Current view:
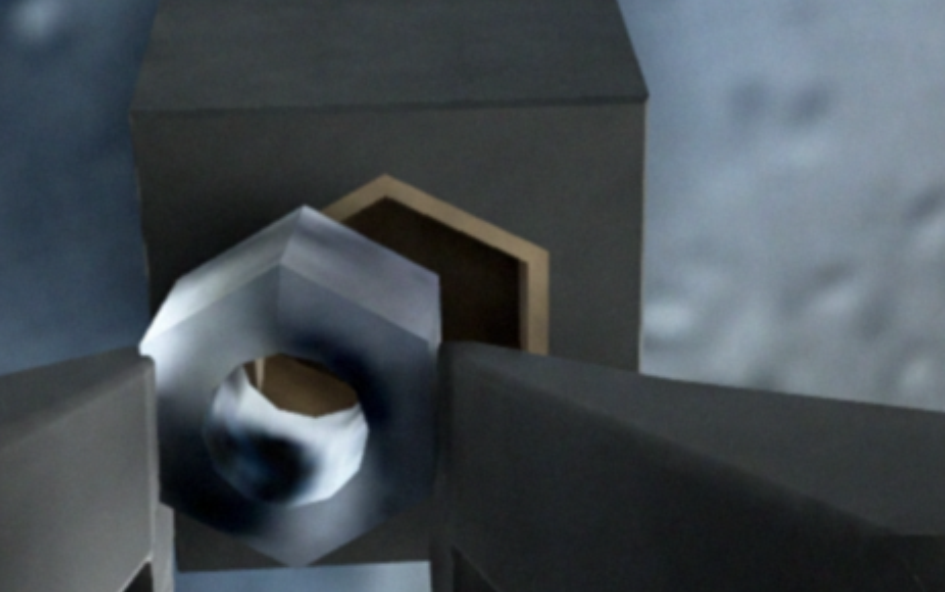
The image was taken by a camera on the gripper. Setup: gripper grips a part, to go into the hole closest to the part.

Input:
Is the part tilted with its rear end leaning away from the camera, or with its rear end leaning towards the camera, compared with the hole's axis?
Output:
Towards
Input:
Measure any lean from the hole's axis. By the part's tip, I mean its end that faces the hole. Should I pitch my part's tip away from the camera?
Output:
No.
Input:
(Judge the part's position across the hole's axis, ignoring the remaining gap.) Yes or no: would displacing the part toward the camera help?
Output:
No
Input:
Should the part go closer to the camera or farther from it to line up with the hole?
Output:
Farther
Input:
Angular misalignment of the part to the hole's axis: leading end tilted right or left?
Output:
Right
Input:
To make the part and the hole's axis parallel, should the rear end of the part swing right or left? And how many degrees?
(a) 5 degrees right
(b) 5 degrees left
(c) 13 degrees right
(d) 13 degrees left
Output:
a
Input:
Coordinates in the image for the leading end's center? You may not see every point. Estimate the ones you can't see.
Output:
[311, 348]
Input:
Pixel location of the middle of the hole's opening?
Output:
[391, 337]
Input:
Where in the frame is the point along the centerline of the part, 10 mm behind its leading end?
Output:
[290, 414]
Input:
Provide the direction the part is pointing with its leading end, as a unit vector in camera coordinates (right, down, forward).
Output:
[0.00, -0.29, 0.96]
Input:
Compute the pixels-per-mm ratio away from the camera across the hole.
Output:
14.8
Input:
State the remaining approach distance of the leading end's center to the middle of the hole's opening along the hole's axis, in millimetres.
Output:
3 mm
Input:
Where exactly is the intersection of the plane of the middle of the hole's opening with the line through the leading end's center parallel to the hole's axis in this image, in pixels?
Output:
[313, 322]
